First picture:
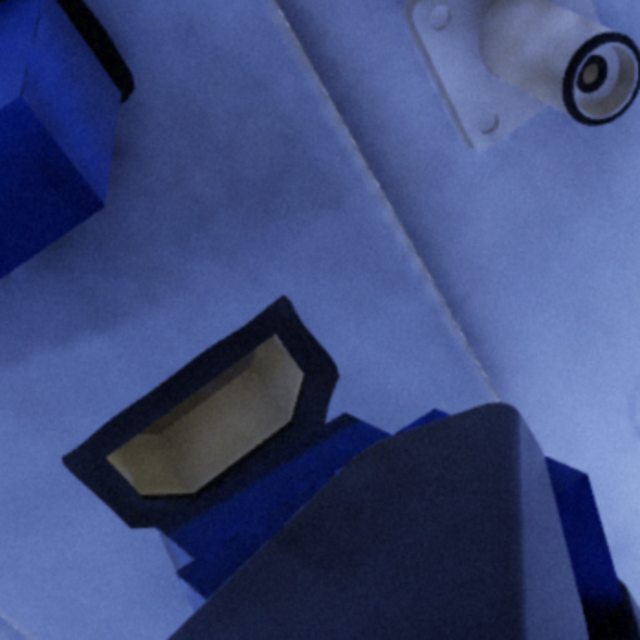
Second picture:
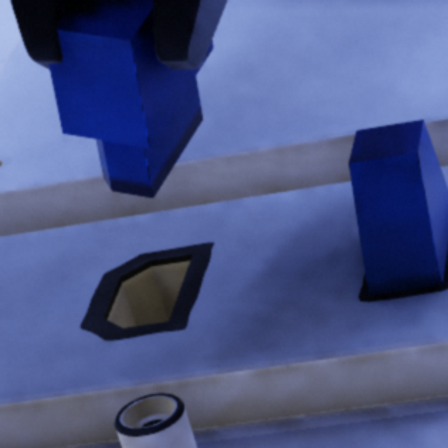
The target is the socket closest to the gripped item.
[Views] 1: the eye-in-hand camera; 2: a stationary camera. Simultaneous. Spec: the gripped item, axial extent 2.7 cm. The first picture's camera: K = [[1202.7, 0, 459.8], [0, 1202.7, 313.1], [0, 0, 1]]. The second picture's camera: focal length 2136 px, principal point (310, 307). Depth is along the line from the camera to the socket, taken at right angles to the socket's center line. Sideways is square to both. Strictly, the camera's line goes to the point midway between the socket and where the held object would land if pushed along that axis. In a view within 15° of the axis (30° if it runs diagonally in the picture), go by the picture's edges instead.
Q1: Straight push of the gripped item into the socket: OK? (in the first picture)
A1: Not yet. Swing the gripped item's rear end 12° left and 11° farther from the camera, pivoting on its leading end. Shift the gripped item 6.3 mm farther from the camera. Then push it straight in.
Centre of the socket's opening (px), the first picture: (215, 428)
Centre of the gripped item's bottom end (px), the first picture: (272, 509)
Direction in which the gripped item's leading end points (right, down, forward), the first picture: [-0.58, -0.18, 0.79]
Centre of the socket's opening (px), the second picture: (148, 291)
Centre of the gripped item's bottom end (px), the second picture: (151, 153)
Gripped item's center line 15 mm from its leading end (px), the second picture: (134, 60)
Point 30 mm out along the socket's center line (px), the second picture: (86, 92)
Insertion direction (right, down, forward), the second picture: [0.23, 0.85, 0.47]
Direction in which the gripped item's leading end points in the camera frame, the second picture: [0.09, 0.73, 0.68]
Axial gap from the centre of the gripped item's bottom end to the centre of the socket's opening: 20.4 mm
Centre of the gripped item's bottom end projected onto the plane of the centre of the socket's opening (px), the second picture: (191, 287)
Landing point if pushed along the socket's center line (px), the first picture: (187, 379)
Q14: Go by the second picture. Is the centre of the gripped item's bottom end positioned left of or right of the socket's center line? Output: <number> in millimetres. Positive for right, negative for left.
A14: 5.7
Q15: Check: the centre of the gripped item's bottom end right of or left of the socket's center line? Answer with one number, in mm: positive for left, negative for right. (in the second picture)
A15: -5.7
